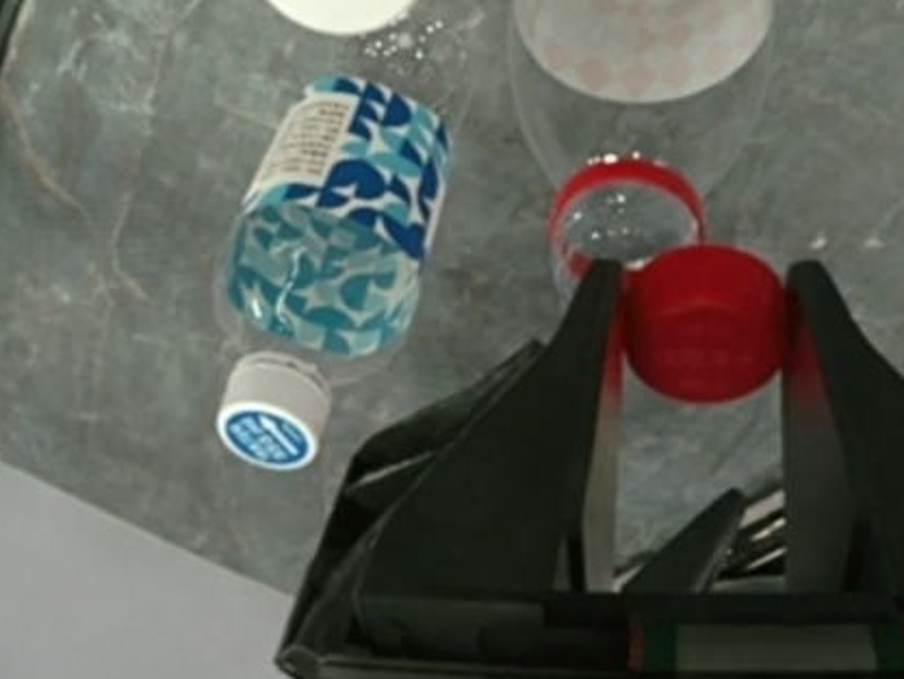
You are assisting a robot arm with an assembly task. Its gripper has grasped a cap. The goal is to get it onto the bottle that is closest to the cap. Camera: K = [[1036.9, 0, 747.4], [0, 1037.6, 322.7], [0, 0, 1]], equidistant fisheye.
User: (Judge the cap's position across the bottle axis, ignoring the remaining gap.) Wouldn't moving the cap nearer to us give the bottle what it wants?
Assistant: Yes
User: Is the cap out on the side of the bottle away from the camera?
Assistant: Yes
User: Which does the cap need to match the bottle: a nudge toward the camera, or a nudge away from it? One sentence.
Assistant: It needs a nudge toward the camera.
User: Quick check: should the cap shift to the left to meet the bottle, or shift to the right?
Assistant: It should shift to the left.
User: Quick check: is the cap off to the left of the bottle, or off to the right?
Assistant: It's off to the right.
